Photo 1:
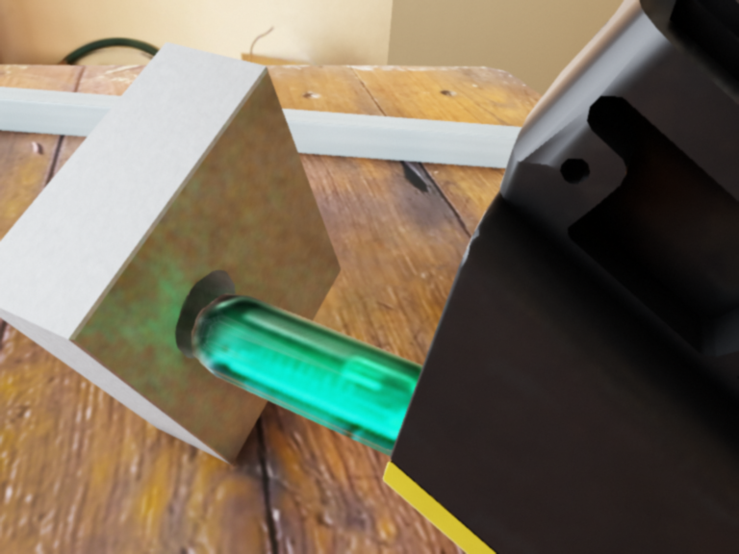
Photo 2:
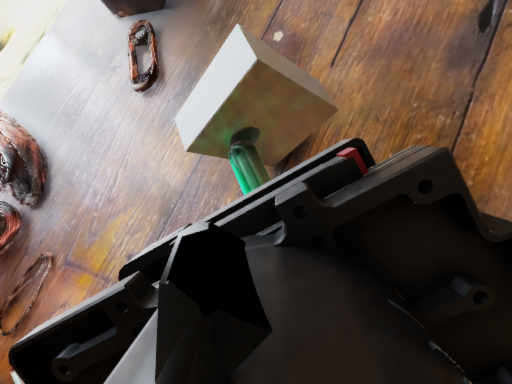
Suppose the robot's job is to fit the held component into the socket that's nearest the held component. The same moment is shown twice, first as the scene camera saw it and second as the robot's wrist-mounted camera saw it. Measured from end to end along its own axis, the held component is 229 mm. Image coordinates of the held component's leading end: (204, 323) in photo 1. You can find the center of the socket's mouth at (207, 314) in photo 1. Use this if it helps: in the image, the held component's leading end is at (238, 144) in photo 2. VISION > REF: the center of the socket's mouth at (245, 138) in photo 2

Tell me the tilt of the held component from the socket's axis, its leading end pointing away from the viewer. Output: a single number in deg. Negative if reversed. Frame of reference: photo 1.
-2

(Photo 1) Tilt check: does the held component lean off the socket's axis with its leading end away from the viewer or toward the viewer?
toward

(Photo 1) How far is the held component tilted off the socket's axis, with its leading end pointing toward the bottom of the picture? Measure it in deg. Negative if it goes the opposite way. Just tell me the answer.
-1

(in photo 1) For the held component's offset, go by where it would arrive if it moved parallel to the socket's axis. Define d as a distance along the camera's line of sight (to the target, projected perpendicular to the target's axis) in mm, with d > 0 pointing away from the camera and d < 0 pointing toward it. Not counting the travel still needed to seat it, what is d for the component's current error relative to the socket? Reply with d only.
-6
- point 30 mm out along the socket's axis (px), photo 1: (320, 360)
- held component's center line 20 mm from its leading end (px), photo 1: (282, 357)
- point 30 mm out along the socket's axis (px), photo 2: (262, 175)
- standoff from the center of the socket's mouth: 4 mm
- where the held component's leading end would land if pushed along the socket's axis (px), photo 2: (236, 140)
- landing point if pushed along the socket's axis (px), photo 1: (190, 317)

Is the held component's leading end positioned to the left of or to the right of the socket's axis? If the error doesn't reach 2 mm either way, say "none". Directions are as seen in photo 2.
left
